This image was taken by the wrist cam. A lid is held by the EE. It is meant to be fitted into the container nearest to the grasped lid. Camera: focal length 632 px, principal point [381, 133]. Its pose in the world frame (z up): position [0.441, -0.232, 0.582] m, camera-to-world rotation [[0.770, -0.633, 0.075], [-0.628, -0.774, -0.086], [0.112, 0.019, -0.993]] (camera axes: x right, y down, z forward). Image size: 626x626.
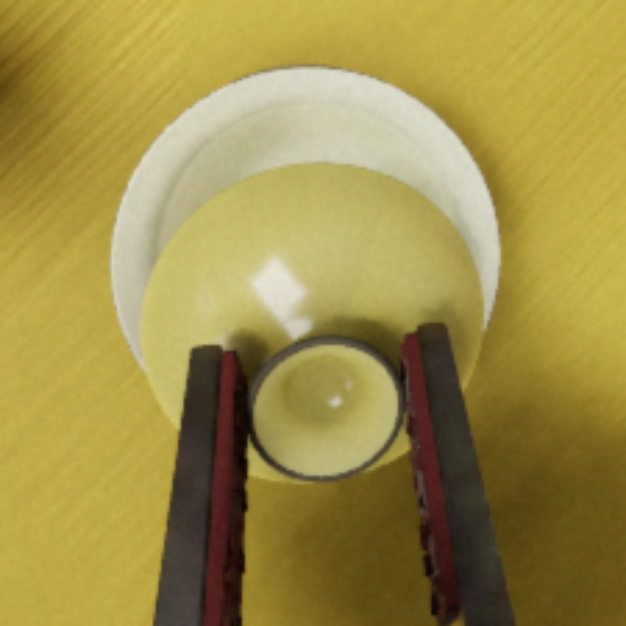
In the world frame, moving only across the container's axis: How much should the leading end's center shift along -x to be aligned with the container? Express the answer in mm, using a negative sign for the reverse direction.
-7.3

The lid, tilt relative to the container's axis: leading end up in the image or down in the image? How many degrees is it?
up, 9°

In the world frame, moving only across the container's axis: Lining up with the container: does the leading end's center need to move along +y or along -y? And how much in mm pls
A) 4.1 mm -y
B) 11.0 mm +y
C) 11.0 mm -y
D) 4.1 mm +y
B

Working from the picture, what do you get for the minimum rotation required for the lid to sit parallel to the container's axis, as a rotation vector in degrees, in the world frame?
[-8, 4, 0]

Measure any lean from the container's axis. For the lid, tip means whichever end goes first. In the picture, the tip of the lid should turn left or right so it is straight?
right

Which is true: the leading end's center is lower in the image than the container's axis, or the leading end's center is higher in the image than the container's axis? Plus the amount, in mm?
lower, 13.1 mm

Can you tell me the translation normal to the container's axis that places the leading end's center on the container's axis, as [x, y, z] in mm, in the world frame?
[7.3, 11.0, 0.0]

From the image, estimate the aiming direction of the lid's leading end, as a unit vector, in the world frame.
[0.07, 0.14, -0.99]

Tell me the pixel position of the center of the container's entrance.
[312, 260]

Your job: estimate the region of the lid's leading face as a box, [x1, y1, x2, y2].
[142, 162, 482, 478]

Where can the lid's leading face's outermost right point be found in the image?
[482, 318]

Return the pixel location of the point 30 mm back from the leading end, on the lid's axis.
[326, 408]

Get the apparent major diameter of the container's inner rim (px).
378 px

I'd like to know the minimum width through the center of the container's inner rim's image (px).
366 px

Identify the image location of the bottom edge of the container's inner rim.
[312, 445]

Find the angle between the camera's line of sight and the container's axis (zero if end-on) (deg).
12°

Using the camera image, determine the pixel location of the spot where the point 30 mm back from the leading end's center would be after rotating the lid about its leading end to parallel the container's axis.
[321, 382]

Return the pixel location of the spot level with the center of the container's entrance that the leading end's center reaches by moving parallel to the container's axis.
[318, 316]

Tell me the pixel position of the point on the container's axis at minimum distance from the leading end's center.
[312, 267]

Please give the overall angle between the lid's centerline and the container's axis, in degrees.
9°
